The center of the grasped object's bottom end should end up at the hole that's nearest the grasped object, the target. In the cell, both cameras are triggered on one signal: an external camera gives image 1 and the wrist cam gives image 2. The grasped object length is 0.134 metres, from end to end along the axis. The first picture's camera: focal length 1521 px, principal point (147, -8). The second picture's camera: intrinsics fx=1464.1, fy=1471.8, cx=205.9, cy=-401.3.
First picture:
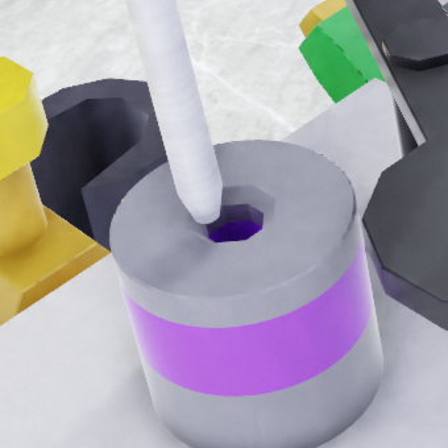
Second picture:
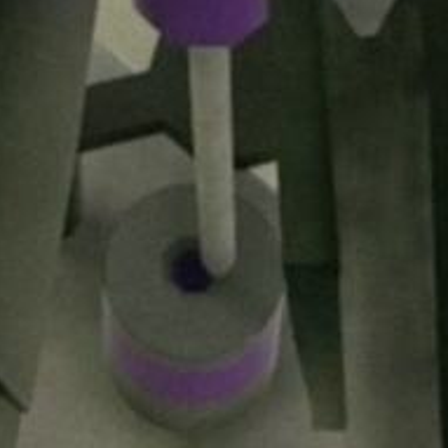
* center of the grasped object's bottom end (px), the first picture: (207, 218)
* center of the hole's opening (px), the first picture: (230, 213)
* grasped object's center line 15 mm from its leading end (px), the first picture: (177, 102)
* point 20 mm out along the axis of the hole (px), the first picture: (197, 65)
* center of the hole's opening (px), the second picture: (194, 266)
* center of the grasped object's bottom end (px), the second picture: (218, 269)
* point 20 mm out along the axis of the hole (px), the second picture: (197, 193)
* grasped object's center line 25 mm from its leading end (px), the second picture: (214, 183)
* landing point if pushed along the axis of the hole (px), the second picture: (217, 277)
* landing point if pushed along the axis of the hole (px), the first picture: (211, 235)
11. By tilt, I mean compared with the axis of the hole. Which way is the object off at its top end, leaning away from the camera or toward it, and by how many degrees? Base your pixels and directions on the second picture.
Toward the camera, 3°
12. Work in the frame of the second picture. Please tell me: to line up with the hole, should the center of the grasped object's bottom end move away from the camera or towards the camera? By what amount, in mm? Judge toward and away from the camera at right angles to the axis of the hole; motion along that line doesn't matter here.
1.5 mm away
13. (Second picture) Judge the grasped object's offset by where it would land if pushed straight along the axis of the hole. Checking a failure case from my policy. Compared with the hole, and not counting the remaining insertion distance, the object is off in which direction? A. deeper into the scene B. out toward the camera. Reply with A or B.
B
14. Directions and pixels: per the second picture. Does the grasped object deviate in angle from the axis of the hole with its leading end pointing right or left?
right
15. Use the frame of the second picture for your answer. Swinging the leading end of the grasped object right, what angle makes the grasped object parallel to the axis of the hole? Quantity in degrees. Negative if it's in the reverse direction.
-3
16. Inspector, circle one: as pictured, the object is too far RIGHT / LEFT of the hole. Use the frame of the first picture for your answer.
Left
